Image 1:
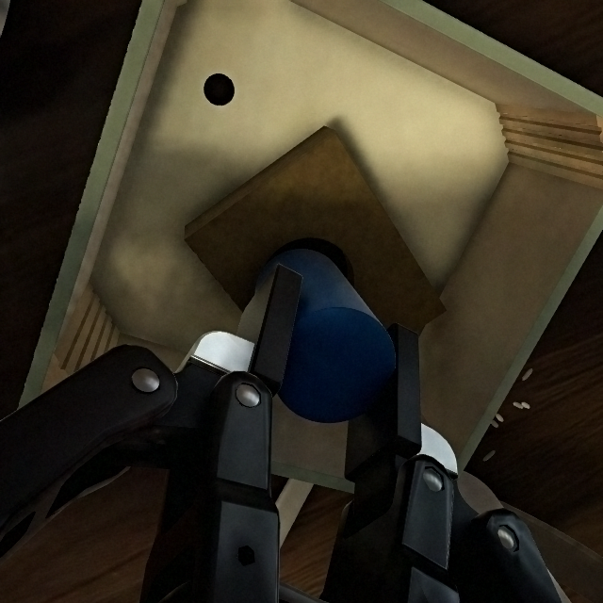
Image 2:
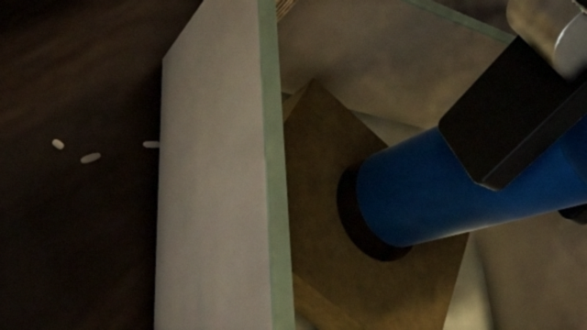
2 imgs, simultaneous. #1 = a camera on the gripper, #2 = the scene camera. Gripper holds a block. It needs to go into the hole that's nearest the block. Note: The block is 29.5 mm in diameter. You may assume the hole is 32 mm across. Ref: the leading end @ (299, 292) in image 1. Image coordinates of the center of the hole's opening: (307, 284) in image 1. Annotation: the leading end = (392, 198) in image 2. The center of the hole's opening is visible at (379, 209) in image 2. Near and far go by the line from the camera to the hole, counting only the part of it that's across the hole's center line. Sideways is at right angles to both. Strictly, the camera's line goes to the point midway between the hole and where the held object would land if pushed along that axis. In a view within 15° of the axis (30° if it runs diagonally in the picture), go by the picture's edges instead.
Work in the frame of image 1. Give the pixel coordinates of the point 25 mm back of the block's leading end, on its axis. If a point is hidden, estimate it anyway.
(311, 318)
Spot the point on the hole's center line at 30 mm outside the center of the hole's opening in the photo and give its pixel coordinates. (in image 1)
(326, 319)
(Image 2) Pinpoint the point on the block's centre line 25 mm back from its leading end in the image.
(459, 175)
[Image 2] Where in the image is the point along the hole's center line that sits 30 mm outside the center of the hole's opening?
(454, 177)
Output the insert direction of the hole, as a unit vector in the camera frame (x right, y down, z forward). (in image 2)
[-0.53, 0.34, 0.77]
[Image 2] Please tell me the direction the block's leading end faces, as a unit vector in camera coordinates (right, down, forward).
[-0.58, 0.29, 0.76]
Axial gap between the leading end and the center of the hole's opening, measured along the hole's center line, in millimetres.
4 mm
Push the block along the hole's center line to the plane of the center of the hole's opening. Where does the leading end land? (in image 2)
(384, 202)
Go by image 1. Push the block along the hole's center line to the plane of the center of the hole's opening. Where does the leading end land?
(298, 288)
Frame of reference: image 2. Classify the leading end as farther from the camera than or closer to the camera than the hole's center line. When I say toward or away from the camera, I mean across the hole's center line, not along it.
farther
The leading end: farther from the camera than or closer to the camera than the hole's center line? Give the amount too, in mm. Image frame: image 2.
3 mm farther
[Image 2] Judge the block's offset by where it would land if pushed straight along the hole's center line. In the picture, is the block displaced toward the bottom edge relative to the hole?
No
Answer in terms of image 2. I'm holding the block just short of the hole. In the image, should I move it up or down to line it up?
down
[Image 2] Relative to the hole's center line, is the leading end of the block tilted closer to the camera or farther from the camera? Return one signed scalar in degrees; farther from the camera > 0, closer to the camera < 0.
-1.7
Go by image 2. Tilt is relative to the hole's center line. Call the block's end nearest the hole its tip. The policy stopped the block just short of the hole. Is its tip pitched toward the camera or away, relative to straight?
Its tip is pitched toward the camera.
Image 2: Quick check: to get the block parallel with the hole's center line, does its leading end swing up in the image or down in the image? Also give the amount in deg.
3.4° down
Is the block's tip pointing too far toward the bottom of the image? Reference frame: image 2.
No
